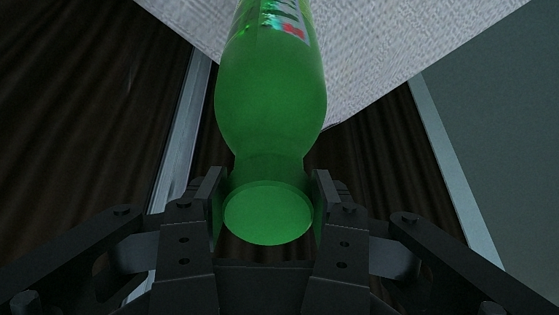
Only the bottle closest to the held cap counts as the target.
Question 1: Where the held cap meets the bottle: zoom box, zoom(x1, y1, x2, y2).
zoom(200, 100, 330, 230)
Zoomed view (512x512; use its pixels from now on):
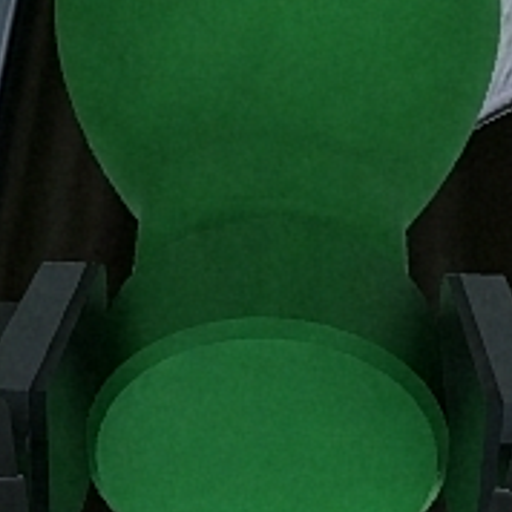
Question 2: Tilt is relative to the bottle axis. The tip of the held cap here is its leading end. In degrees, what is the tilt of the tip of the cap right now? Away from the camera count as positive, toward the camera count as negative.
+12.7°
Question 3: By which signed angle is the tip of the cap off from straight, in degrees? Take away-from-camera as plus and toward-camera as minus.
+12.7°
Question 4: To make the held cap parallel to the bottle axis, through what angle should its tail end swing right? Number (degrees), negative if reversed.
0.7
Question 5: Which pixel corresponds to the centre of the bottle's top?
(270, 301)
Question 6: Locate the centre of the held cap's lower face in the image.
(271, 355)
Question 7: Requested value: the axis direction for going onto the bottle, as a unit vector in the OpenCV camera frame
[0.00, -0.77, 0.64]
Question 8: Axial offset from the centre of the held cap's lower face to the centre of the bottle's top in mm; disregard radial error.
8.0 mm
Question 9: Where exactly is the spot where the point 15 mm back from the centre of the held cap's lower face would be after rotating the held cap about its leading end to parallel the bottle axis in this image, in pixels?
(268, 466)
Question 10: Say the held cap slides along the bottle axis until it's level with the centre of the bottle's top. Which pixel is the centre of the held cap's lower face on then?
(273, 301)
